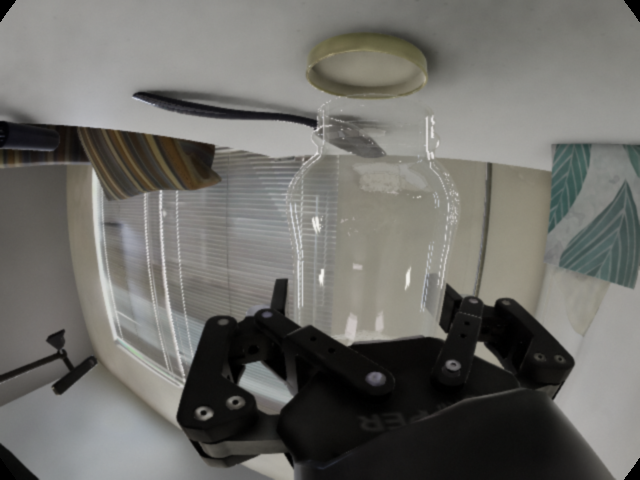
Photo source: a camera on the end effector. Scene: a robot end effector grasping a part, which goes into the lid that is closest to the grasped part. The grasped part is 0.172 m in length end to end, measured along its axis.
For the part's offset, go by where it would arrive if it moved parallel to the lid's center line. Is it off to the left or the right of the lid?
right
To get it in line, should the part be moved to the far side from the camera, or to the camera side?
To the far side from the camera, 5.3 mm.
